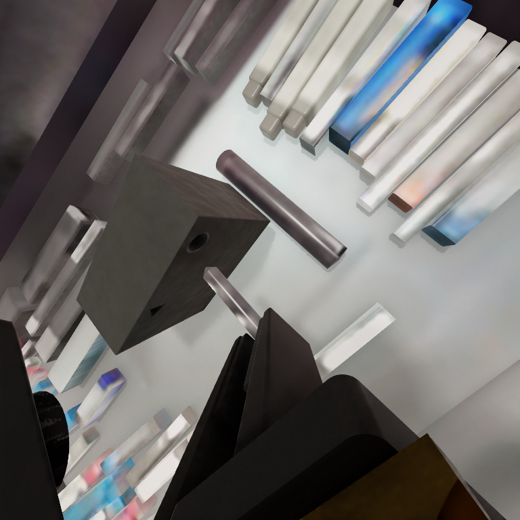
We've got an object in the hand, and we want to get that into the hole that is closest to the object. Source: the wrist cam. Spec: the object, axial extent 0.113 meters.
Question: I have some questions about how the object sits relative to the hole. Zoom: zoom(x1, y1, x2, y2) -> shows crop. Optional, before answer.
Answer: zoom(130, 190, 260, 320)
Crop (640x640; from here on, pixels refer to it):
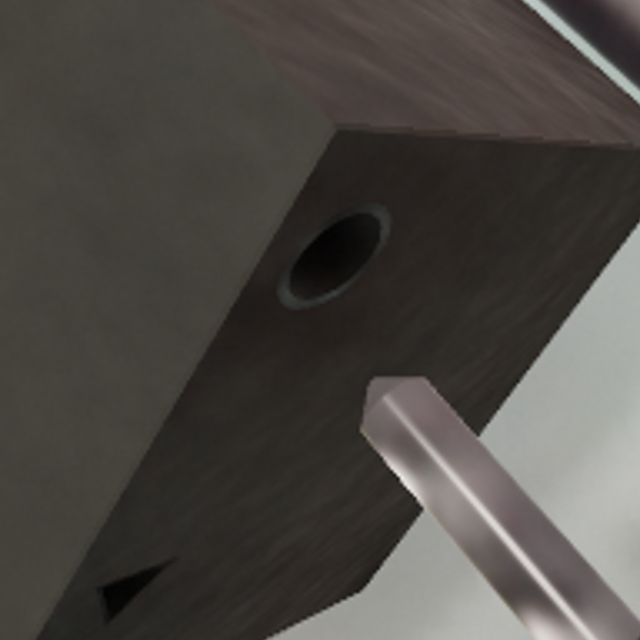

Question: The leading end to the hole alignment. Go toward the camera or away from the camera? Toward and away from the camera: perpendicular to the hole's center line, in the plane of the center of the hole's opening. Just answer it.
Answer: Toward

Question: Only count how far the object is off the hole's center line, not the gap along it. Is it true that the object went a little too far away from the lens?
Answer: Yes

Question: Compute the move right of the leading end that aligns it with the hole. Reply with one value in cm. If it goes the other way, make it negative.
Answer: 0.58

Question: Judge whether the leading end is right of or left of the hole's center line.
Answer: Left

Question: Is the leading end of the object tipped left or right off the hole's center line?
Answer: Right

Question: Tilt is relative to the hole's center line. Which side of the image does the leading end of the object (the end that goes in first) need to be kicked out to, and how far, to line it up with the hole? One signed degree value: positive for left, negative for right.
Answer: 2°
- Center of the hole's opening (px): [336, 257]
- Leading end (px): [373, 381]
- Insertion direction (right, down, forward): [-0.70, -0.68, 0.23]
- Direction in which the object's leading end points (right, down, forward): [-0.67, -0.70, 0.24]

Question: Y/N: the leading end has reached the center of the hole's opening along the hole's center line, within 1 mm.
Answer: No
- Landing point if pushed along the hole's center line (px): [298, 302]
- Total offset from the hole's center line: 0.61 cm
